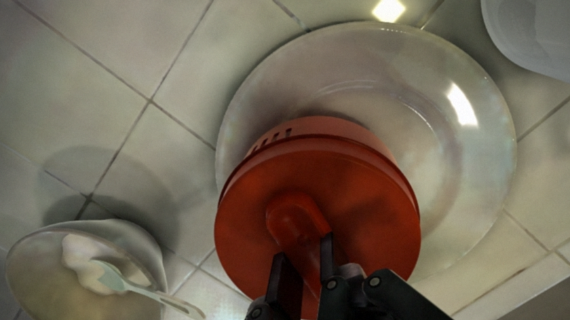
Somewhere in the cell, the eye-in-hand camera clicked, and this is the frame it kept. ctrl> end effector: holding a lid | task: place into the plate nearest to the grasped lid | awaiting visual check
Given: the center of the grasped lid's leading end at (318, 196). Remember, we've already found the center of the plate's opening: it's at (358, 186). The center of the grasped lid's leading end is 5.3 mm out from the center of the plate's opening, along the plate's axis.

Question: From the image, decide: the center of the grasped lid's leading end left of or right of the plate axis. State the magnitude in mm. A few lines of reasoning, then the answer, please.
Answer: Leading end at (318, 196), plate at (358, 186)
Gap along the axis ≈ 5.3 mm
Pushed straight in, it lands at (318, 193)
Its miss has a component of 40.1 px left
Scale that way ≈ 1.38 px/mm
Offset = 40.1 / 1.38 = 29.1 mm
Final answer: left, 29.1 mm
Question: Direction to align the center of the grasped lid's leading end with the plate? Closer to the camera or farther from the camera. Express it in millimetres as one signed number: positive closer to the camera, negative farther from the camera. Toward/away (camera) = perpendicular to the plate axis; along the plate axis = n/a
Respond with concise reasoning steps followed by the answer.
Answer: Leading end at (318, 196), plate at (358, 186)
Gap along the axis ≈ 5.3 mm
Pushed straight in, it lands at (318, 193)
Its miss has a component of 4.6 px farther from the camera
Scale that way ≈ 1.21 px/mm
Offset = 4.6 / 1.21 = 3.8 mm
Final answer: 3.8
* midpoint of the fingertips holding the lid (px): (312, 254)
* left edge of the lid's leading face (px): (238, 200)
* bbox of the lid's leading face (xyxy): [237, 115, 402, 261]
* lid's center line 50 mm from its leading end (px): (316, 236)
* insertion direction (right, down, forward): [0.07, -0.46, 0.88]
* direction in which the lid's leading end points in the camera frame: [0.07, -0.46, 0.89]
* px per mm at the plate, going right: 1.4
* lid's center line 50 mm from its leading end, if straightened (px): (316, 237)
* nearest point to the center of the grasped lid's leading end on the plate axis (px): (359, 190)
